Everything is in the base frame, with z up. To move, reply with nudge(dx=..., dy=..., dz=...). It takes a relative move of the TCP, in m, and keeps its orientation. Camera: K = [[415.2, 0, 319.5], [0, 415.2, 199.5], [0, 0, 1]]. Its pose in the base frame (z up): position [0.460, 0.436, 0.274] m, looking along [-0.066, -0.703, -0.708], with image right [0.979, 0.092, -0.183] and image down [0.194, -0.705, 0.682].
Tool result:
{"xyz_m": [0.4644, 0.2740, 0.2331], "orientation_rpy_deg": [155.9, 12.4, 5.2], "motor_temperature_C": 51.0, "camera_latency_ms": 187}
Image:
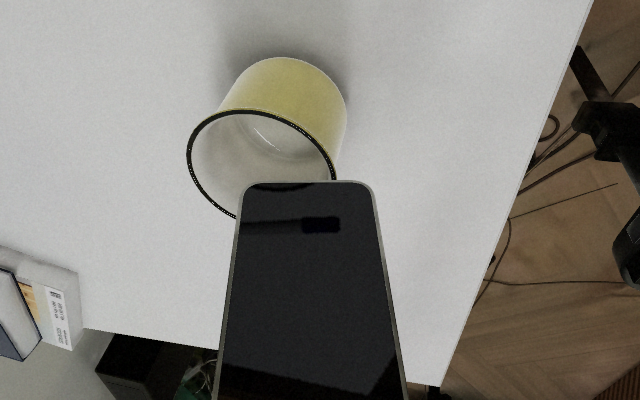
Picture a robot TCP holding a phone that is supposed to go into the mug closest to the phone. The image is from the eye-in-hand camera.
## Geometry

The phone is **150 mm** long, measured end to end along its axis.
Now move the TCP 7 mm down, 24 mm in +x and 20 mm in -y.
nudge(dx=0.0240, dy=-0.0200, dz=-0.0070)
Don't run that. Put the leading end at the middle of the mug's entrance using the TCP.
nudge(dx=-0.0320, dy=-0.0138, dz=-0.0125)
